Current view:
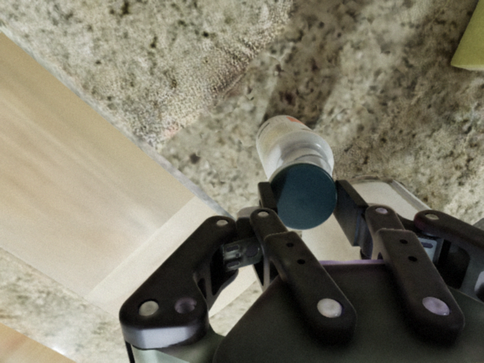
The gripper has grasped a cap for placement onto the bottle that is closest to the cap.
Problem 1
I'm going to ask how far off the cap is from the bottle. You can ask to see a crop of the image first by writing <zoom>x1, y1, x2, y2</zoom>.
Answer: <zoom>230, 90, 360, 220</zoom>
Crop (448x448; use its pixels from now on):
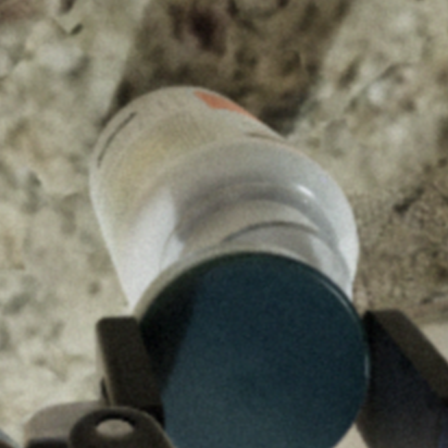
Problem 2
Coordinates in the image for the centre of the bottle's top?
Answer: (270, 300)
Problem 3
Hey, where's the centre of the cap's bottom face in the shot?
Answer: (236, 352)
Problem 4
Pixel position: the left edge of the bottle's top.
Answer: (187, 302)
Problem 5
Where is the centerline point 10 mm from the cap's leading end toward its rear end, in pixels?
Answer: (246, 367)
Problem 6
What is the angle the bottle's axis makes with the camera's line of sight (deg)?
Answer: 26 deg
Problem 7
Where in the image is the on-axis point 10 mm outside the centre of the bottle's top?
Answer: (284, 320)
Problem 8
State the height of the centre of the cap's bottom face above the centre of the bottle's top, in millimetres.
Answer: 15 mm
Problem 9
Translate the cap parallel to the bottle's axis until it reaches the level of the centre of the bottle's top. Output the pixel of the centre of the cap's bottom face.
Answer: (219, 321)
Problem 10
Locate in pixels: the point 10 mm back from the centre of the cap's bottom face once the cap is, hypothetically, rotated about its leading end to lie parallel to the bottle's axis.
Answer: (250, 376)
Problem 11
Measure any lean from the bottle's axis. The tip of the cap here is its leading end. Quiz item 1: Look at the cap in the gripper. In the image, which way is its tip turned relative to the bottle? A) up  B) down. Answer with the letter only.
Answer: B
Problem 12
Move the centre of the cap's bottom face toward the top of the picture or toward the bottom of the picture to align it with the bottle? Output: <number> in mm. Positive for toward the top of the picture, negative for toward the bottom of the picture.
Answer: 4
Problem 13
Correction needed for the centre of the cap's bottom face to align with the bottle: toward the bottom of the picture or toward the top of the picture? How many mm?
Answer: Up, 4 mm
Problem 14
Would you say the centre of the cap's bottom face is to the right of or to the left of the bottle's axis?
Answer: Left
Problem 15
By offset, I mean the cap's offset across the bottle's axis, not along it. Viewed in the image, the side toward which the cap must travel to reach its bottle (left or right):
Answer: Right
